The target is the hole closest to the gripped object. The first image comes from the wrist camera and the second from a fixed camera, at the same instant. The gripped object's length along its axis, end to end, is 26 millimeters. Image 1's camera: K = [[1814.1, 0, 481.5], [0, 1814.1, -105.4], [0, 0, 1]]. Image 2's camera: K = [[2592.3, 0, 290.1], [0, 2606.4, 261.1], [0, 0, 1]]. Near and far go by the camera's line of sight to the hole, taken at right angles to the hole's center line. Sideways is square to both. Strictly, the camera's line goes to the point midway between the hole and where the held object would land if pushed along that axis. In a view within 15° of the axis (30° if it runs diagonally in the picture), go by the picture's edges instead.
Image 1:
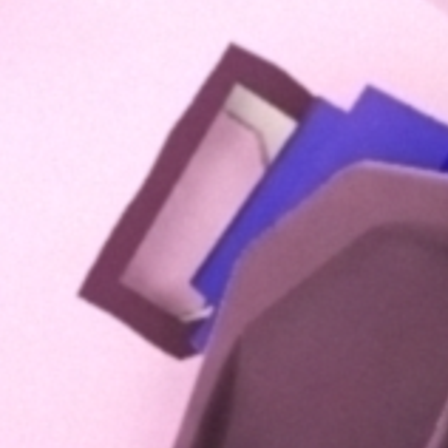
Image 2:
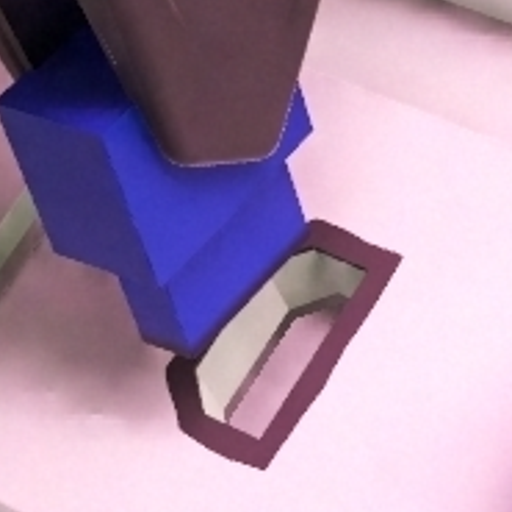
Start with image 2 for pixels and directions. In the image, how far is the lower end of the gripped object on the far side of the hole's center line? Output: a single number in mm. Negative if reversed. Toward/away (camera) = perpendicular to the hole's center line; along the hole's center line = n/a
2

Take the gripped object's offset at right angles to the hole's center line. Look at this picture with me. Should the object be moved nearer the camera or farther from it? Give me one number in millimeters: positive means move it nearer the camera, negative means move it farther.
+2 mm
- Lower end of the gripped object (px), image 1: (293, 214)
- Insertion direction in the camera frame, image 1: [-0.45, 0.21, 0.87]
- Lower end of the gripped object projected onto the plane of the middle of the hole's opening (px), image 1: (257, 220)
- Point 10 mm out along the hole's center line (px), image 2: (236, 277)

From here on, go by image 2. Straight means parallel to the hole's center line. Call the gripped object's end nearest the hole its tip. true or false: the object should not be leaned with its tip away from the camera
false
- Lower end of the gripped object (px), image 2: (219, 285)
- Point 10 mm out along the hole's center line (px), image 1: (275, 201)
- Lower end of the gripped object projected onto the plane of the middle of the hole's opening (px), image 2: (246, 328)
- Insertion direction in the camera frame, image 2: [0.28, 0.49, 0.82]
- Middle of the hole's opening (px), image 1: (230, 210)

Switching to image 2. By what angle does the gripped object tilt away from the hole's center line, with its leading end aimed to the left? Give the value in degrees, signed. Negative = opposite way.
9

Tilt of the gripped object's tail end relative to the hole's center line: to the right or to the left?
Right
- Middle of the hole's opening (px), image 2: (270, 333)
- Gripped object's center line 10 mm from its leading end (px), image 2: (187, 196)
